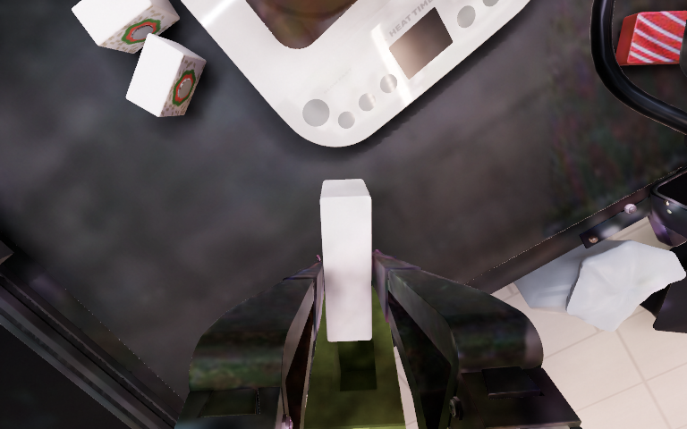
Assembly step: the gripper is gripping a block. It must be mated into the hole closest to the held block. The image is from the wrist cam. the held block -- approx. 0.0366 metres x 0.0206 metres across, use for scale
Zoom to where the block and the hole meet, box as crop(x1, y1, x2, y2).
crop(210, 129, 510, 429)
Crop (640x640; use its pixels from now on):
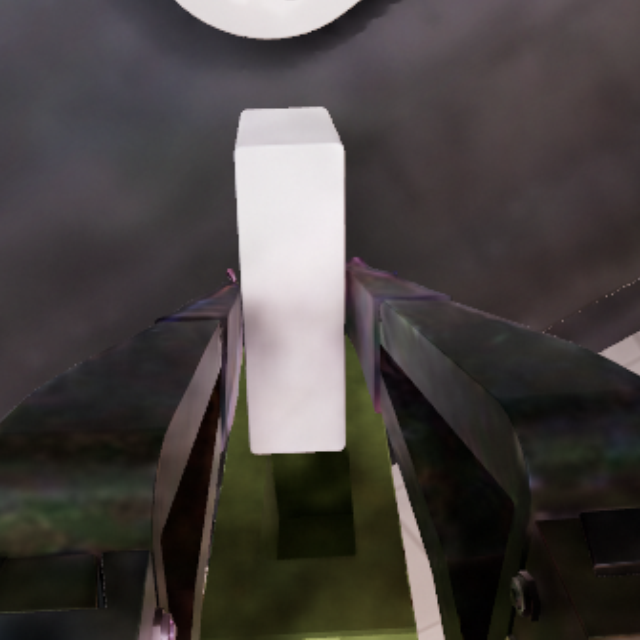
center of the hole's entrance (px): [307, 493]
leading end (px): [294, 402]
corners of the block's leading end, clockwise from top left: [252, 363], [330, 360], [345, 451], [250, 455]
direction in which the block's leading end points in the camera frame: [0.03, 0.96, 0.29]
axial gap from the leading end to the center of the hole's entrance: 22.3 mm
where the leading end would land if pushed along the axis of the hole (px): [304, 477]
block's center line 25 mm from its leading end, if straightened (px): [282, 311]

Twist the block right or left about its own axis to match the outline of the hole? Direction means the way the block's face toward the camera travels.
left

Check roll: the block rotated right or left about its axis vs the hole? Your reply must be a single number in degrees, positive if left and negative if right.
-4

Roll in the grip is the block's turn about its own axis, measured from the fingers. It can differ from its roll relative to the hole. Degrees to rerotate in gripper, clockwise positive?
-2°

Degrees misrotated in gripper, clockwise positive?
+2°

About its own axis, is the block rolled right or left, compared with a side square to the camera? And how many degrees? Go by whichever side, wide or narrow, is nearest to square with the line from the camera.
1 deg right

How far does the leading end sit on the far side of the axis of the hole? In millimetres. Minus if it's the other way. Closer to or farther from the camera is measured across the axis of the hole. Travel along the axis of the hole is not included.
5.5

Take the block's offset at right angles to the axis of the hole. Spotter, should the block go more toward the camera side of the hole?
Yes

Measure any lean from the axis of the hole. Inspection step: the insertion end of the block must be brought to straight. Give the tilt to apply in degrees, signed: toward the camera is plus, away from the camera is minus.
-2°
